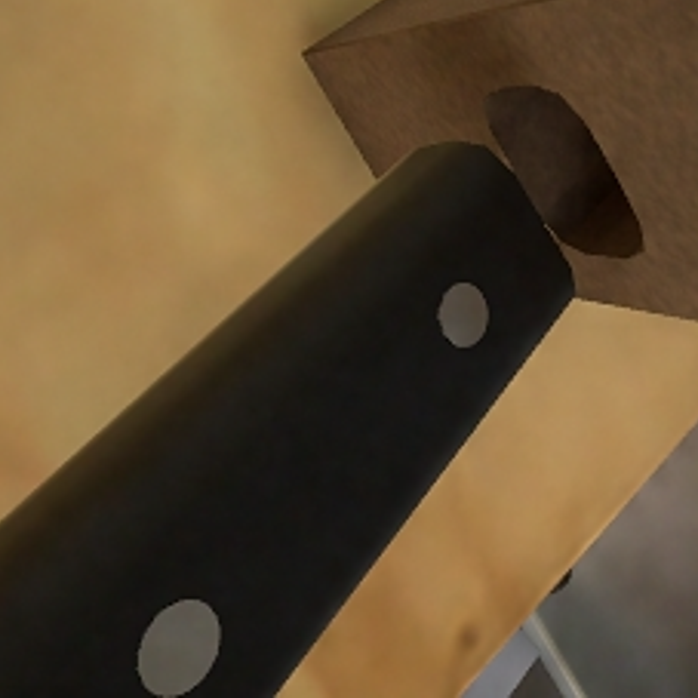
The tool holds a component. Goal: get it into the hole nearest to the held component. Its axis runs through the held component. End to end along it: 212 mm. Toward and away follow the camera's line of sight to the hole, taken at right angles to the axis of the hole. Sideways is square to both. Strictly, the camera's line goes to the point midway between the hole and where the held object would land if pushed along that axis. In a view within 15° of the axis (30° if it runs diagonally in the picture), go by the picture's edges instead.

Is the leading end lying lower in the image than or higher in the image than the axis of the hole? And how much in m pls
Higher, 0.0014 m
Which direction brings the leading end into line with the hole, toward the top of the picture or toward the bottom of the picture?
Down
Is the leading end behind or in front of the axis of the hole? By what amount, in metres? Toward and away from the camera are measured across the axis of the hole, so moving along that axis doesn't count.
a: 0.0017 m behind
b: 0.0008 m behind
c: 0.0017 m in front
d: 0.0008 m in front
c
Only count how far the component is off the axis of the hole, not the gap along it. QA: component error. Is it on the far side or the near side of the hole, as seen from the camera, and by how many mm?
Near side, 1.7 mm
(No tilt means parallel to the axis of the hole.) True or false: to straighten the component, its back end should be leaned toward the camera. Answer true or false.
false
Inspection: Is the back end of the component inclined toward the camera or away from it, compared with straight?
The back end is inclined 12° toward the camera.
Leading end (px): (487, 224)
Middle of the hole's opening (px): (561, 173)
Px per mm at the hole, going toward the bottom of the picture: 7.4
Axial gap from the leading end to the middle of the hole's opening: 0.0143 m
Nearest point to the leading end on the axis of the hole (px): (490, 237)
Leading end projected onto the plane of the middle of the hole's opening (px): (558, 161)
